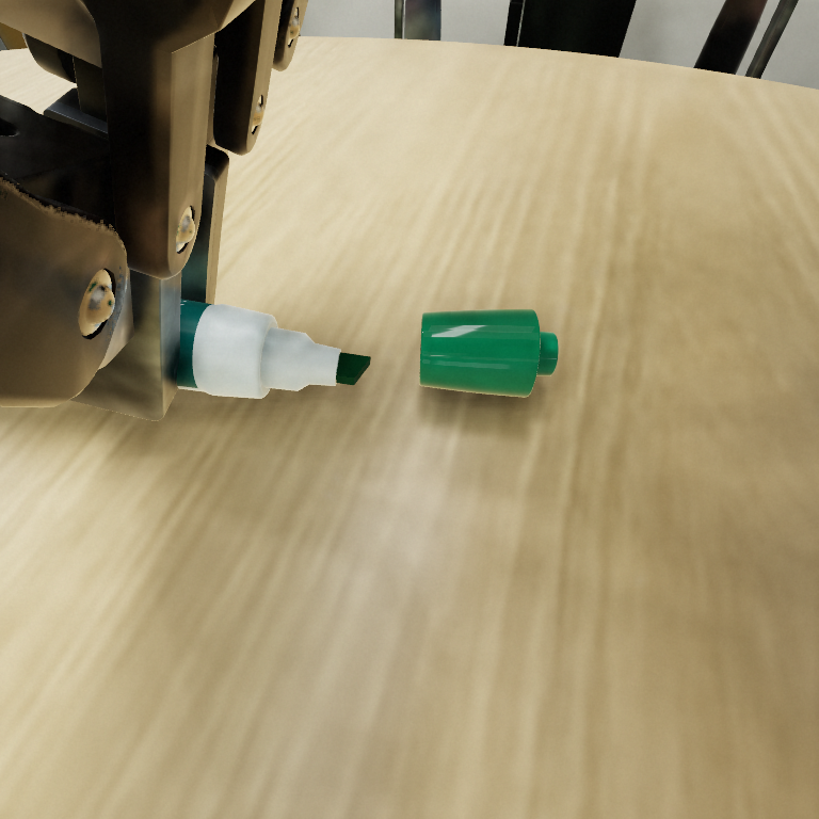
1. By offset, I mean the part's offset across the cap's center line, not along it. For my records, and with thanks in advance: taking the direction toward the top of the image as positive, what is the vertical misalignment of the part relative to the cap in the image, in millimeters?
-4 mm

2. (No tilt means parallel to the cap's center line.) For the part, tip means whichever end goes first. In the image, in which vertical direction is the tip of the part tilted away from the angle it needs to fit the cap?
Down

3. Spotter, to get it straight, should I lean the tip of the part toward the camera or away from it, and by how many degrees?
Toward the camera, 5.4°

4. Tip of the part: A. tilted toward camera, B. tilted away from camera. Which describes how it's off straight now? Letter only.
B
